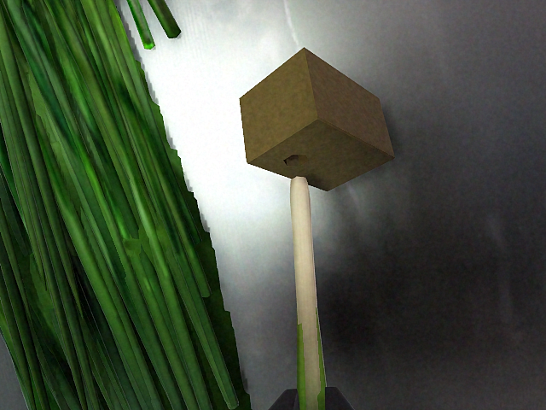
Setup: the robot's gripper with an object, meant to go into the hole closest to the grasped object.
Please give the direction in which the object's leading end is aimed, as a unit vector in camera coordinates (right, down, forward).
[-0.02, -0.83, 0.55]
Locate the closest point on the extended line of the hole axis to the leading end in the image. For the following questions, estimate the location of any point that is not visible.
[299, 178]
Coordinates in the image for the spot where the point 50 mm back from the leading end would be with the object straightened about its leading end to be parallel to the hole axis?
[323, 328]
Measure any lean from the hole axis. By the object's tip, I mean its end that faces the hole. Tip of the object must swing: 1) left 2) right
1
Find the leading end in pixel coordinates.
[298, 178]
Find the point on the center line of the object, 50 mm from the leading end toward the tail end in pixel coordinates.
[308, 322]
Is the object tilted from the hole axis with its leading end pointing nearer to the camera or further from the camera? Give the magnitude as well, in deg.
further, 11°
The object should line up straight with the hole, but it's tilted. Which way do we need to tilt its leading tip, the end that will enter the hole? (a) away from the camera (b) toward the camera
b
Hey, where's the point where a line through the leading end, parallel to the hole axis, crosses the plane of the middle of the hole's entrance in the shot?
[295, 160]
